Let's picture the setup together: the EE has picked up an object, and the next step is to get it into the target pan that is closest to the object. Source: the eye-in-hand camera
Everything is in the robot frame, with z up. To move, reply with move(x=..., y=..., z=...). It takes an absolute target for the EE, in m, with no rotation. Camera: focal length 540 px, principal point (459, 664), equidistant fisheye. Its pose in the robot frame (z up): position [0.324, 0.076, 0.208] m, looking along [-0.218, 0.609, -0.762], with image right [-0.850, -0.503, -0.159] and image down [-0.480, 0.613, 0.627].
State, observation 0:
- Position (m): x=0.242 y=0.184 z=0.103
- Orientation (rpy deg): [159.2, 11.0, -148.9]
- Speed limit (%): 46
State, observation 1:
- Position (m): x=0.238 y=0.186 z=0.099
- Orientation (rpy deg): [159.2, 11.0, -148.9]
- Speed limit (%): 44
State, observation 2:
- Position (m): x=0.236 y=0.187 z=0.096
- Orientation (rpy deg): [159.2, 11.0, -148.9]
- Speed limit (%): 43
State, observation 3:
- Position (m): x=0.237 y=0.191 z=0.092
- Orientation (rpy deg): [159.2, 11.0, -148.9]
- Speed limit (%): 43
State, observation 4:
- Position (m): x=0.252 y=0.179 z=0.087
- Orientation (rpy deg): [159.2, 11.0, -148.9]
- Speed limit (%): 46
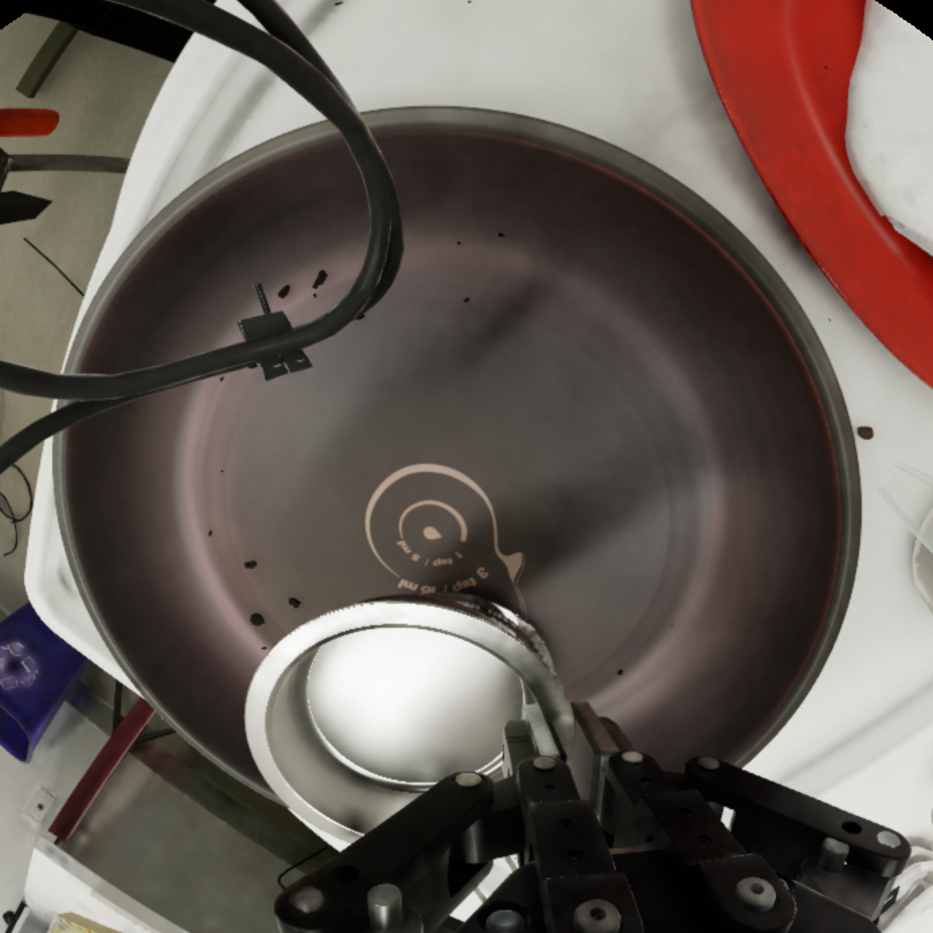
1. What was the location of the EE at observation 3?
x=0.237 y=0.191 z=0.092

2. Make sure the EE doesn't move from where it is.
move(x=0.252, y=0.179, z=0.087)

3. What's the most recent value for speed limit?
46%

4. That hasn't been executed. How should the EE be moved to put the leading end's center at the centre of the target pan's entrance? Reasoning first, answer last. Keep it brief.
Now at x=0.252 y=0.179 z=0.087
Move by x=0.020 y=-0.017 z=-0.020
x: 0.252 + 0.020 = 0.272
y: 0.179 - 0.017 = 0.162
z: 0.087 - 0.020 = 0.067
Answer: move(x=0.272, y=0.162, z=0.067)
